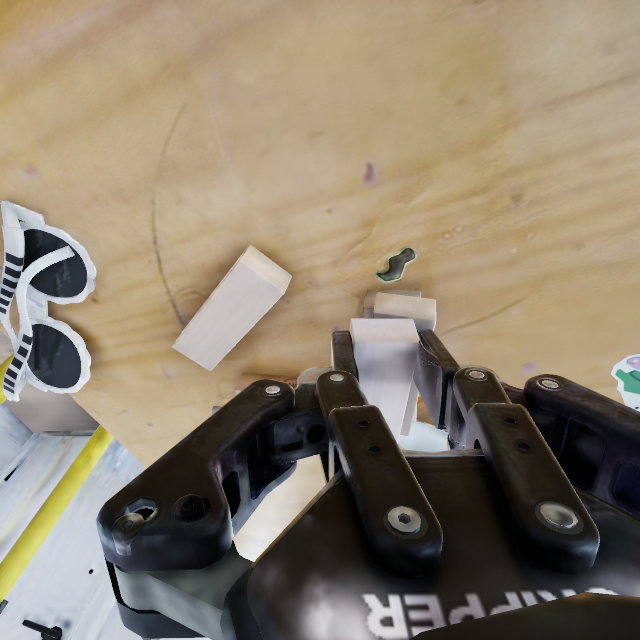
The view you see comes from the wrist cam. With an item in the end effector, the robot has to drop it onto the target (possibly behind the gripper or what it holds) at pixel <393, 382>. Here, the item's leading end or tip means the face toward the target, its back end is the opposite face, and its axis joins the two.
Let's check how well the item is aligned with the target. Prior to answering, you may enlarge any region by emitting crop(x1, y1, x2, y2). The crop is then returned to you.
crop(310, 230, 570, 490)
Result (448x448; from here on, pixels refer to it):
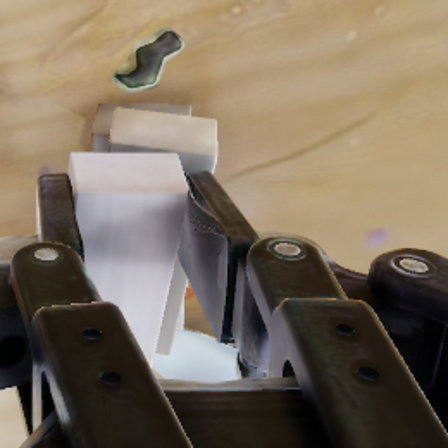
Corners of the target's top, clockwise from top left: (107, 140), (219, 155), (171, 358), (85, 343)
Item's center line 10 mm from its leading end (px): (111, 298)
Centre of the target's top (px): (143, 262)
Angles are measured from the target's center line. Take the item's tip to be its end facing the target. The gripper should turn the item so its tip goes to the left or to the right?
So the tip goes to the right.
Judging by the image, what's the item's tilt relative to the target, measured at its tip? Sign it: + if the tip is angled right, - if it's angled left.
-13°
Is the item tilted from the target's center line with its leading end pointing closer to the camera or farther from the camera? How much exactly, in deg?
Farther, 2 degrees
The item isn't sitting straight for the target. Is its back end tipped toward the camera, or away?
Toward
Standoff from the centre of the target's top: 4.4 mm
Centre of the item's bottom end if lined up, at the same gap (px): (141, 274)
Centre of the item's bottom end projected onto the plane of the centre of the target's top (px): (108, 256)
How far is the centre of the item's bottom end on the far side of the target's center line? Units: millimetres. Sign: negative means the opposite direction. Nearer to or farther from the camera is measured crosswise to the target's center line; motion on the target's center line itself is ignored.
-0.5
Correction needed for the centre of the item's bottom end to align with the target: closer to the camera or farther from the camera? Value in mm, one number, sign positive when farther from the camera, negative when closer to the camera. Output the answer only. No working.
+0.5
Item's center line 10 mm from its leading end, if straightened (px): (102, 298)
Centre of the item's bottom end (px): (106, 268)
